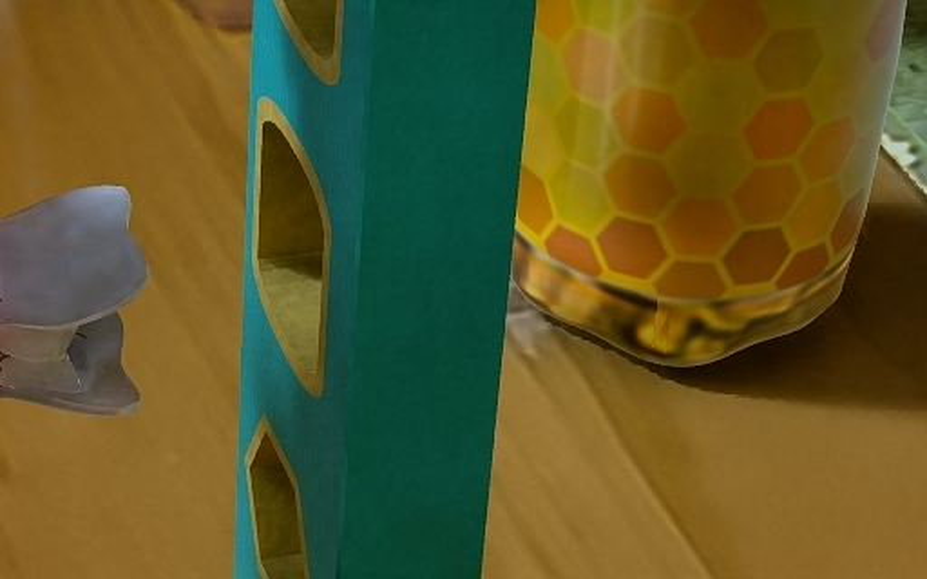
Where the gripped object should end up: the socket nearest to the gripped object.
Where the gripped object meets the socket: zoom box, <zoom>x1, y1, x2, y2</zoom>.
<zoom>0, 89, 490, 579</zoom>
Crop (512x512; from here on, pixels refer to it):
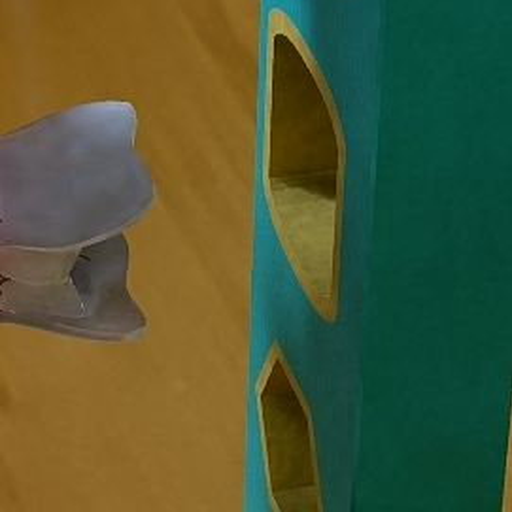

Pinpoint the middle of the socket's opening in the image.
[302, 164]

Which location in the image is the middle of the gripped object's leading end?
[141, 219]

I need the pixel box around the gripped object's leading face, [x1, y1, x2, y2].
[125, 91, 159, 345]

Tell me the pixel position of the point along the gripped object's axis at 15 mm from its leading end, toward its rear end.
[42, 227]

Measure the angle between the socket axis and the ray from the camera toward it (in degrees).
75°

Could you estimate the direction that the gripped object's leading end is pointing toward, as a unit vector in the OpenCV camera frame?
[0.96, -0.08, 0.26]

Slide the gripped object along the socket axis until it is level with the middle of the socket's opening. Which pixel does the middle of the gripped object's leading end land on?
[300, 196]

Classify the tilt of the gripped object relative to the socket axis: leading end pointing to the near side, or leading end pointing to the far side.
Near side

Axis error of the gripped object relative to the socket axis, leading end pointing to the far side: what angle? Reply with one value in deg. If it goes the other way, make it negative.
-3

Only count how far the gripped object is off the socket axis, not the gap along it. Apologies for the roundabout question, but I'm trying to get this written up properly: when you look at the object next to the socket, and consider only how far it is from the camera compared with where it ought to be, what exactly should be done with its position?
Move it closer to the camera

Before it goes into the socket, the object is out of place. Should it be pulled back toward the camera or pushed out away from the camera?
Pulled back

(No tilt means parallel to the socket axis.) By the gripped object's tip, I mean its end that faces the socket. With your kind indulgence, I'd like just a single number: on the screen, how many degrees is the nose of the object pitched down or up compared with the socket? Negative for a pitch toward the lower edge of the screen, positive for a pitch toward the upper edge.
-3°

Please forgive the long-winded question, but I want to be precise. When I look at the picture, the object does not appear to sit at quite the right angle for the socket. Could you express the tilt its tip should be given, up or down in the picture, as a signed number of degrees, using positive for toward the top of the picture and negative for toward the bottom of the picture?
+3°

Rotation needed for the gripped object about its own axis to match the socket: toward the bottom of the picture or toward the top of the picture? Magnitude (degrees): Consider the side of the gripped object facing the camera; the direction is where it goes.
Up, 8°
